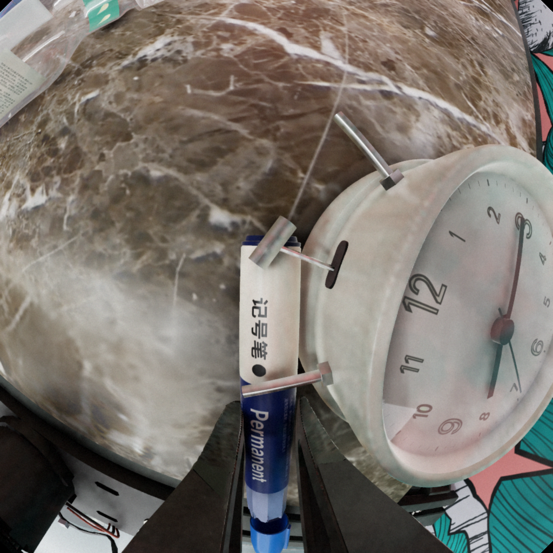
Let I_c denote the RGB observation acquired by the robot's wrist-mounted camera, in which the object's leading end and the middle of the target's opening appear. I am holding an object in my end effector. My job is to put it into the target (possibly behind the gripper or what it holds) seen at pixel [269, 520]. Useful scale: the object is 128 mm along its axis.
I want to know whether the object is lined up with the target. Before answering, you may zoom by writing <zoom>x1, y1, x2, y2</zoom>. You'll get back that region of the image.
<zoom>160, 373, 340, 553</zoom>
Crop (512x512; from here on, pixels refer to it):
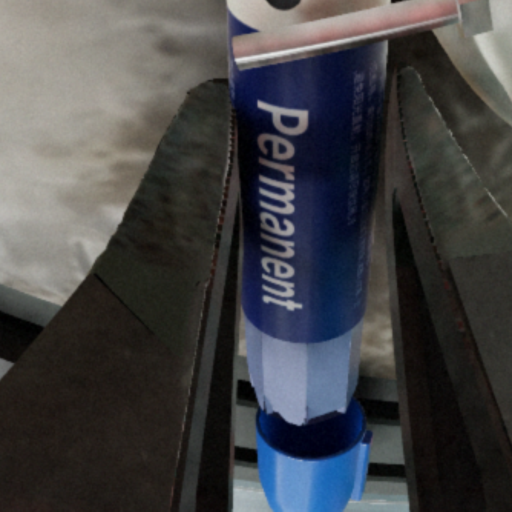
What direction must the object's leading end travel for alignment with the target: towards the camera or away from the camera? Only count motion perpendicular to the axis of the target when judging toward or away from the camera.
away
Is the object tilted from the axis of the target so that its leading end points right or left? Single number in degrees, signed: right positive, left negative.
1
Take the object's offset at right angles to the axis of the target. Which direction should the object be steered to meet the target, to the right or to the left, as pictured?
It should be steered to the right.
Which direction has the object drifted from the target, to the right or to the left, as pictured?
It has drifted to the left.
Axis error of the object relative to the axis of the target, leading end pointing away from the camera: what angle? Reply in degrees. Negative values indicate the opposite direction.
3
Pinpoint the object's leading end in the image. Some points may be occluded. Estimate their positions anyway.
[304, 386]
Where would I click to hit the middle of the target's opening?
[311, 418]
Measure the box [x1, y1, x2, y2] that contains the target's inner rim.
[259, 383, 362, 456]
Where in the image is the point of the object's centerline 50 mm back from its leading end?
[306, 200]
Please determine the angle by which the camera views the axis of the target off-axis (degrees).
33 deg
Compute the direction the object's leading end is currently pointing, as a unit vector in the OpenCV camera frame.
[-0.03, 0.99, 0.12]
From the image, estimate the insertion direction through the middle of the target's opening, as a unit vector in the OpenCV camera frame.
[-0.04, 1.00, 0.06]
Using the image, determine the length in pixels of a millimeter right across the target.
5.4
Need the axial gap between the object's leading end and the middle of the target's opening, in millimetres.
14 mm
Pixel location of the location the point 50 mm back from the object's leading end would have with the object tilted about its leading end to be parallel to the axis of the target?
[311, 187]
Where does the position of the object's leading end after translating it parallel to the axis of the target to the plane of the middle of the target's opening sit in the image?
[302, 425]
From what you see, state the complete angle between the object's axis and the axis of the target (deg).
3 deg
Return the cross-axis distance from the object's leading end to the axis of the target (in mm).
2 mm
